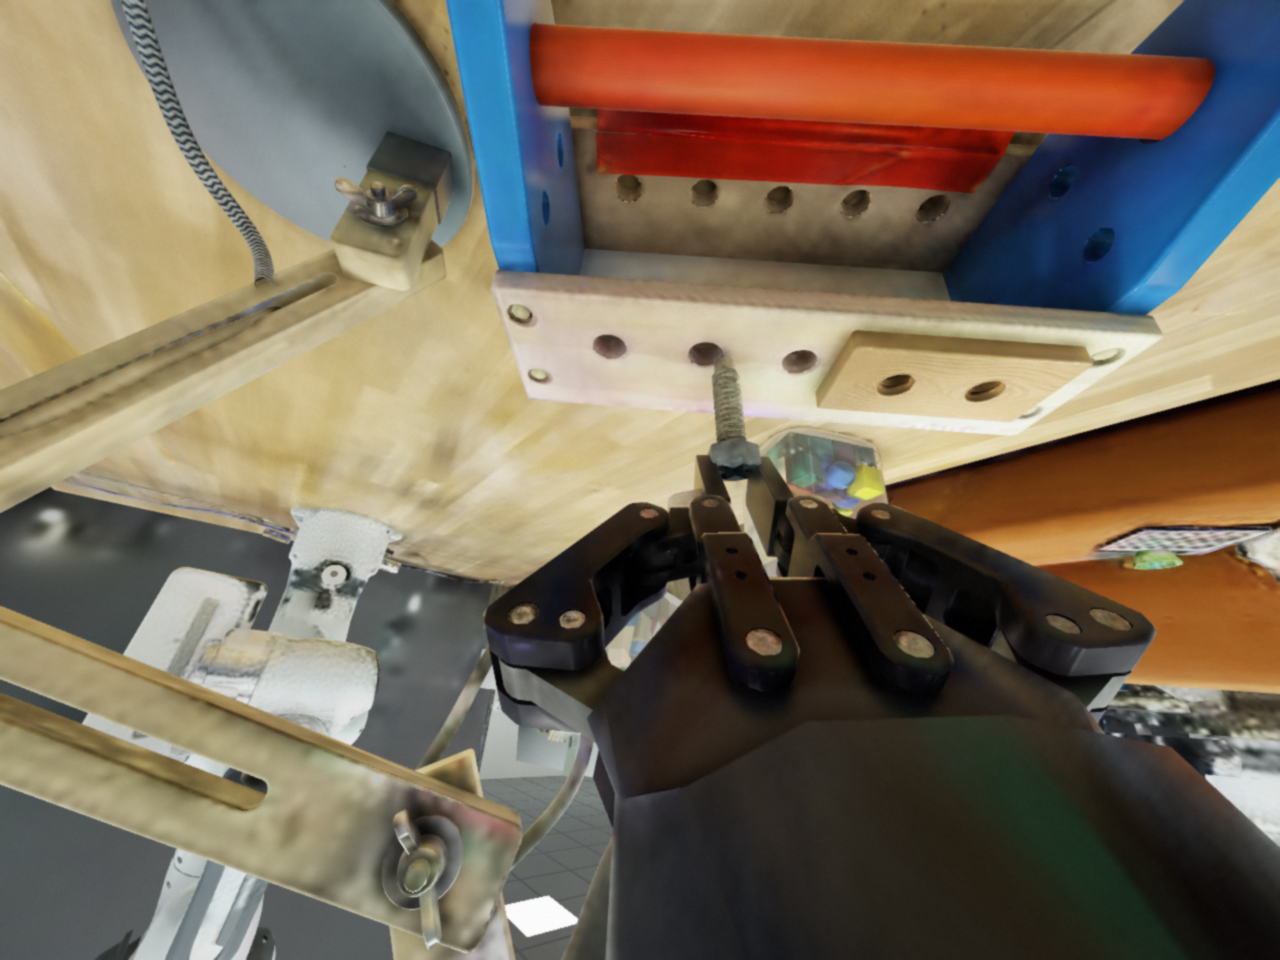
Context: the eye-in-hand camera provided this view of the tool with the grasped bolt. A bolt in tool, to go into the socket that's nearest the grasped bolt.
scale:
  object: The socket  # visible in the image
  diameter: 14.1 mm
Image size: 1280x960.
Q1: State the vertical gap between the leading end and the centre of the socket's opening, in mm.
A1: 2.8 mm
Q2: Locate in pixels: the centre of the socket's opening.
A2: (705, 354)
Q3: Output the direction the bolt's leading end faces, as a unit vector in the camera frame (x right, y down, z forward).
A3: [0.00, -0.92, 0.40]
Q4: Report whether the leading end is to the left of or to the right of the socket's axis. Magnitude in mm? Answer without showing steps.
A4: Right, 8.0 mm
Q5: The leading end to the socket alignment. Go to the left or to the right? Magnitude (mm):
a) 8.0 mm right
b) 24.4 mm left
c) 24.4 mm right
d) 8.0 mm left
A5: d
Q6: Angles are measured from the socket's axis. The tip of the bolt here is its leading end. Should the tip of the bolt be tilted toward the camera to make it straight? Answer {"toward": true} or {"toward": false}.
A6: {"toward": false}
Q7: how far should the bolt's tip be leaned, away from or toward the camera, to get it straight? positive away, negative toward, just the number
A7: +3°
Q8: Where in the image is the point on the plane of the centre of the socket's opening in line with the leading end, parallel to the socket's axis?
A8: (724, 357)
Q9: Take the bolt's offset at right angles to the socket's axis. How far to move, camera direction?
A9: 2.1 mm toward the camera.
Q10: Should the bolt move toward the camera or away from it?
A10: toward
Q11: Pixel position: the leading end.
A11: (724, 362)
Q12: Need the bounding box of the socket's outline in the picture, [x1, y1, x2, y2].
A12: [688, 342, 722, 365]
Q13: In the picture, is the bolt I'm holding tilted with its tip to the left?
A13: Yes
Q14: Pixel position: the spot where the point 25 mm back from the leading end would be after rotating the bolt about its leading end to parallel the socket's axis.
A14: (724, 411)
